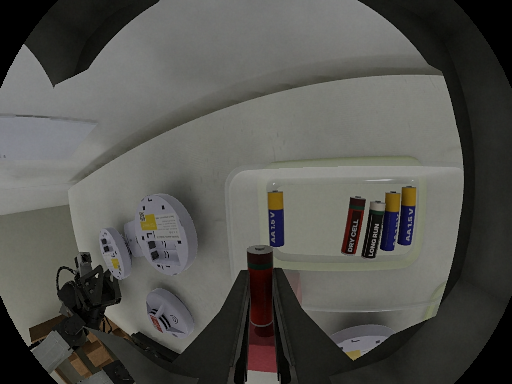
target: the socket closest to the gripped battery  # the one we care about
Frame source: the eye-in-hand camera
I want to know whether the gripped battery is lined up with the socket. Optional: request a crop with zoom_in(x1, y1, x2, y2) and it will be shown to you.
zoom_in(160, 240, 300, 380)
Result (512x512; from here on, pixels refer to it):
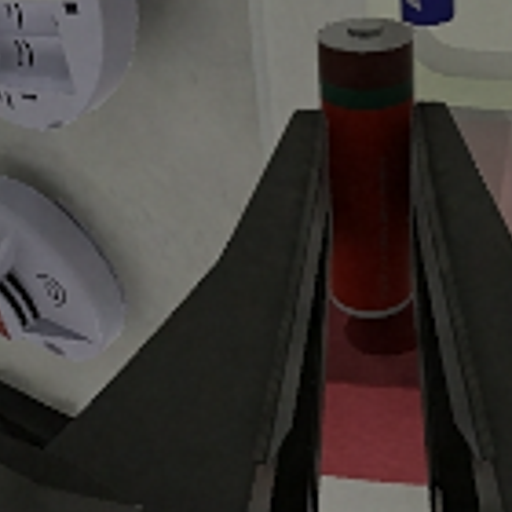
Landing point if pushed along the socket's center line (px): (382, 337)
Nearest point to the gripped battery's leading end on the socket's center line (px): (381, 279)
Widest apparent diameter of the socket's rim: 93 px
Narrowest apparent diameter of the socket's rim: 58 px
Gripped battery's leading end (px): (371, 291)
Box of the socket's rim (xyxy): [345, 296, 437, 356]
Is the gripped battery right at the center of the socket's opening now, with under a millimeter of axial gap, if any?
No
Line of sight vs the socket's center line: 47 degrees
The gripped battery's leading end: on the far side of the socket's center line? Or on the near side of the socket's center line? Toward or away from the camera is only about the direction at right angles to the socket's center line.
Near side
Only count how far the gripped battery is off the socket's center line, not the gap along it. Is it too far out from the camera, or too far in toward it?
Too far in toward the camera, 3.1 mm.
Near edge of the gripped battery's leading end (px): (377, 318)
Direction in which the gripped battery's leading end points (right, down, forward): [0.03, 1.00, 0.06]
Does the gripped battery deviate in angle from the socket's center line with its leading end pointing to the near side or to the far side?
Far side
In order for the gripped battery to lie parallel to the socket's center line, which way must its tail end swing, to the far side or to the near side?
Far side
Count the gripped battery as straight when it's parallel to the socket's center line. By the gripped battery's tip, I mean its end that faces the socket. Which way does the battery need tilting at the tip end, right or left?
Right
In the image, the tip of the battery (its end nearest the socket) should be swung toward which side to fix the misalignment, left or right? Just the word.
right
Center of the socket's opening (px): (391, 325)
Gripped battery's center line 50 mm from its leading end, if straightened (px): (317, 27)
